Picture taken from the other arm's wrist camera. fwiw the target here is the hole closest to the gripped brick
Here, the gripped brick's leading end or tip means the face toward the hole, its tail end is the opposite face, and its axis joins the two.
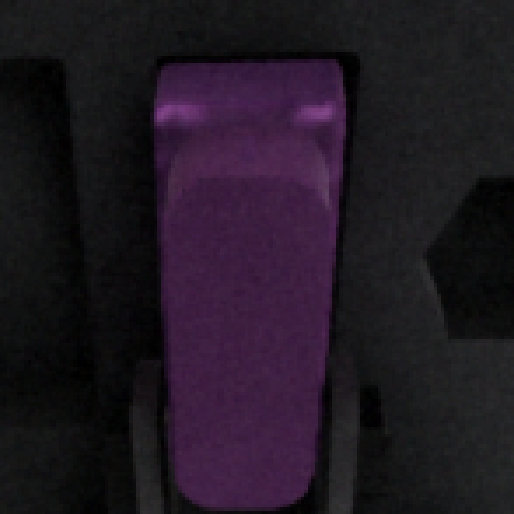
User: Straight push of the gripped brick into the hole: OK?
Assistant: Yes. It's lined up and straight, so push it straight in.
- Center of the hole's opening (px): (250, 265)
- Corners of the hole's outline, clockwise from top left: (150, 55), (361, 52), (325, 424), (166, 425)
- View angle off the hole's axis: 26 degrees
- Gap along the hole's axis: 1.5 mm
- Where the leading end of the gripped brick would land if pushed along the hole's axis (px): (247, 257)
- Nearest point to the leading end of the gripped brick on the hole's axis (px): (250, 269)
